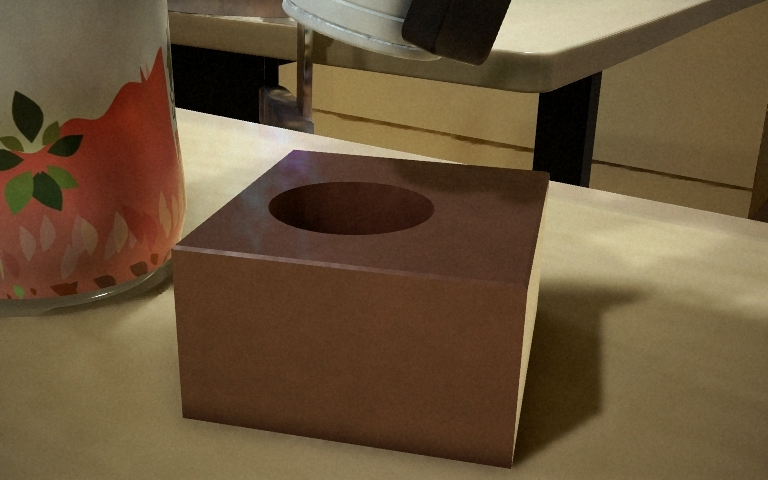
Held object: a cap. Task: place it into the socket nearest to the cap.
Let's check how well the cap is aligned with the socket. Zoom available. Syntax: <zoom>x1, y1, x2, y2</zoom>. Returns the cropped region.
<zoom>190, 0, 550, 360</zoom>
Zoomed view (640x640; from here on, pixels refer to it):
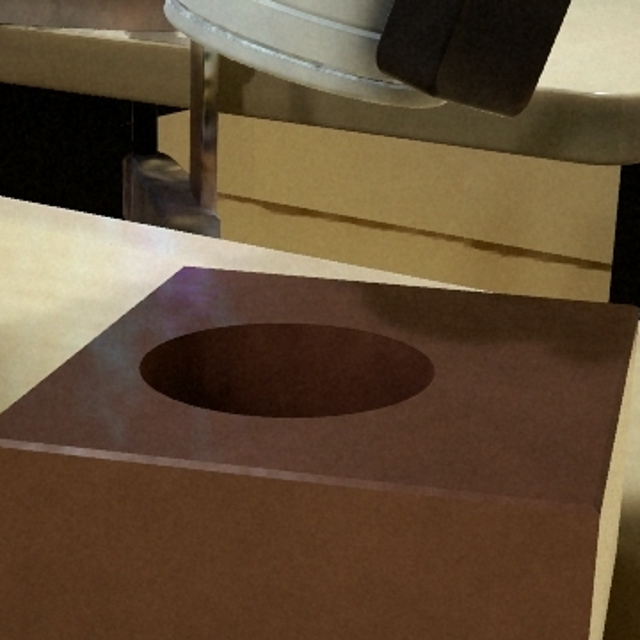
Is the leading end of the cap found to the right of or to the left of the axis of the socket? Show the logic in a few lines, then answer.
Bottom at (307, 56), socket at (287, 366)
Gap along the axis ≈ 33.0 mm
Pushed straight in, it lands at (303, 350)
Its miss has a component of 15.7 px right
Scale that way ≈ 8.9 px/mm
Offset = 15.7 / 8.9 = 1.8 mm
Answer: Right
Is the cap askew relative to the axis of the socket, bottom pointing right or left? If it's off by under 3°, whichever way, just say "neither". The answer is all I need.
Left
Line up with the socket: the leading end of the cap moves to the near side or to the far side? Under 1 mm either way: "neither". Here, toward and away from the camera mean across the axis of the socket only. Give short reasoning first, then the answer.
Bottom at (307, 56), socket at (287, 366)
Gap along the axis ≈ 33.0 mm
Pushed straight in, it lands at (303, 350)
Its miss has a component of 16.2 px to the far side
Scale that way ≈ 2.88 px/mm
Offset = 16.2 / 2.88 = 5.6 mm
Answer: Near side
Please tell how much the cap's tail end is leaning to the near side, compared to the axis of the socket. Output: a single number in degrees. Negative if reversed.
4
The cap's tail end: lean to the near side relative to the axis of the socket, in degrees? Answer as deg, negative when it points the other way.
4
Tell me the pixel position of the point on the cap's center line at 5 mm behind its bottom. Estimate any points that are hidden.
(321, 10)
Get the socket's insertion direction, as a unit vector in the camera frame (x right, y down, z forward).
[-0.02, 0.93, 0.36]
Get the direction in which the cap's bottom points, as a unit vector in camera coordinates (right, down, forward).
[-0.29, 0.87, 0.40]
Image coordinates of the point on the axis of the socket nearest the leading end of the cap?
(290, 63)
